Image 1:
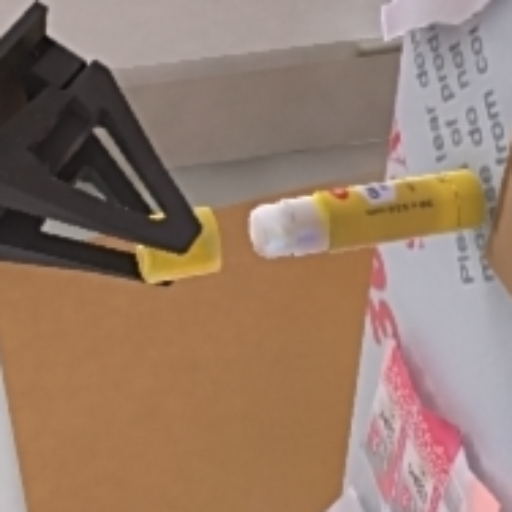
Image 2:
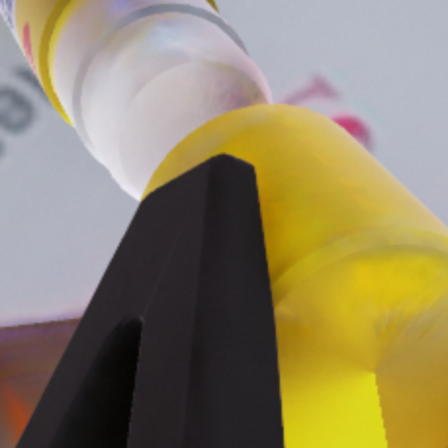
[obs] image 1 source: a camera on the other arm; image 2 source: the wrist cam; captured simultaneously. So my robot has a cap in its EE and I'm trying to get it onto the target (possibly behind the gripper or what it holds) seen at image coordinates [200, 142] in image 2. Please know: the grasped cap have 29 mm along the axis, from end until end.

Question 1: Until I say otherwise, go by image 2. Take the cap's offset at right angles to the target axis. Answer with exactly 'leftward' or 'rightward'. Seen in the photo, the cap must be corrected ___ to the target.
leftward
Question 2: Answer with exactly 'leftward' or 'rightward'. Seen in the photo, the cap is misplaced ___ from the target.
rightward
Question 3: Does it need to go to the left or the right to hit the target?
left
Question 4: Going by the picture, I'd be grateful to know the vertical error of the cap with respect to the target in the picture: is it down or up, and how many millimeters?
Down, 1.9 mm
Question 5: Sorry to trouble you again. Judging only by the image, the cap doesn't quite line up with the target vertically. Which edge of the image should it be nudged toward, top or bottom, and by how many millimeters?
Top, 1.9 mm
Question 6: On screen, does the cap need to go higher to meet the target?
Yes
